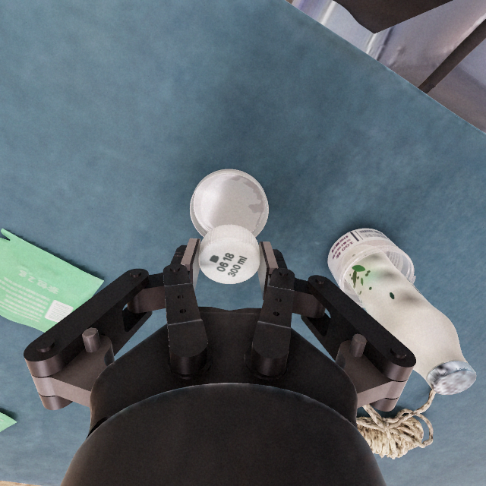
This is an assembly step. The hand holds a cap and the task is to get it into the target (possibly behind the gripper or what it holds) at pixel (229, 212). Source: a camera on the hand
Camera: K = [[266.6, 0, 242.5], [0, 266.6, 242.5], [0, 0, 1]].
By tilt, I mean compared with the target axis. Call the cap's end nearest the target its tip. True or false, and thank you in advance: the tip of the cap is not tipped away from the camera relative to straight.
True

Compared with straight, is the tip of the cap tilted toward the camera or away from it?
The tip is tilted 9° toward the camera.

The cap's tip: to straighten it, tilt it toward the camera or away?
Away, by 9°.

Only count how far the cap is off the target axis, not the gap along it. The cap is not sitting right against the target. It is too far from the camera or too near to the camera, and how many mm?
Too far from the camera, by 15.4 mm.

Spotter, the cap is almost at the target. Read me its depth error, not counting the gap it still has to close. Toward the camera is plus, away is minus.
-15.4 mm
